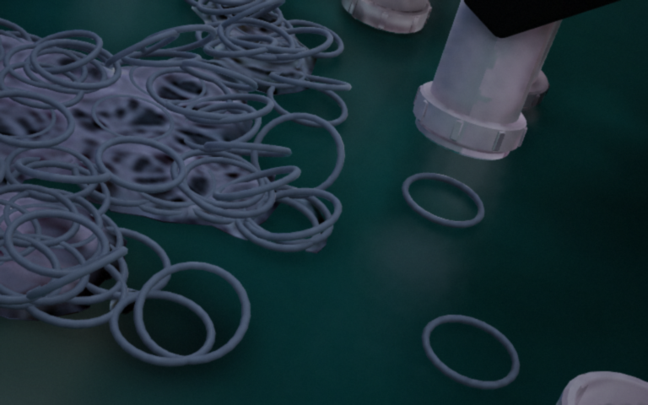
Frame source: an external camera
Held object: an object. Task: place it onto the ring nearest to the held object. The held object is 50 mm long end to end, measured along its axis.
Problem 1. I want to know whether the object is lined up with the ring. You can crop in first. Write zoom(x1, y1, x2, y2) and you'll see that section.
zoom(330, 50, 590, 310)
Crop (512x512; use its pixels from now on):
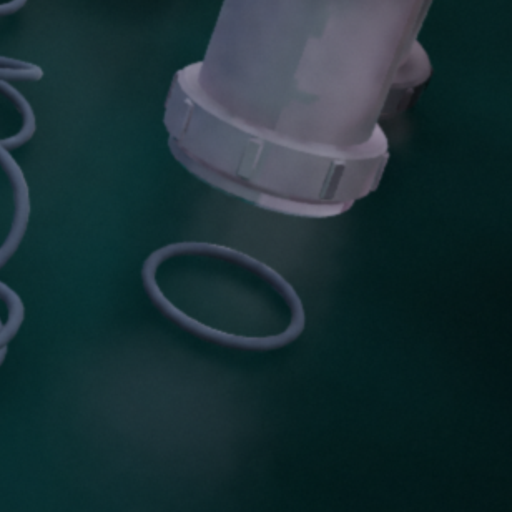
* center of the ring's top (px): [225, 290]
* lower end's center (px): [259, 174]
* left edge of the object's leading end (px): [167, 141]
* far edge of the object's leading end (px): [271, 146]
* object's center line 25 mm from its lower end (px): [321, 6]
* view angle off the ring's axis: 59°
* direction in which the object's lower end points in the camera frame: [-0.28, 0.87, 0.41]
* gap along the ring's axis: 19.1 mm
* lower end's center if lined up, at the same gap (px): [270, 179]
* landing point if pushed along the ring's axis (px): [214, 285]

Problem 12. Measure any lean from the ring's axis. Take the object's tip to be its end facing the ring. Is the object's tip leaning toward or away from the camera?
It's leaning toward the camera.

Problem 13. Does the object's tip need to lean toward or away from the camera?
It needs to lean away from the camera.

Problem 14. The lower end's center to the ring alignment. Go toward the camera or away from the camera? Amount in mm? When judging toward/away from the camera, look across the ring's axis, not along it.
toward, 0.2 mm

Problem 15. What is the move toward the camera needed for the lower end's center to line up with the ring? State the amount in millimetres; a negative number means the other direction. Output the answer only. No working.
0.2
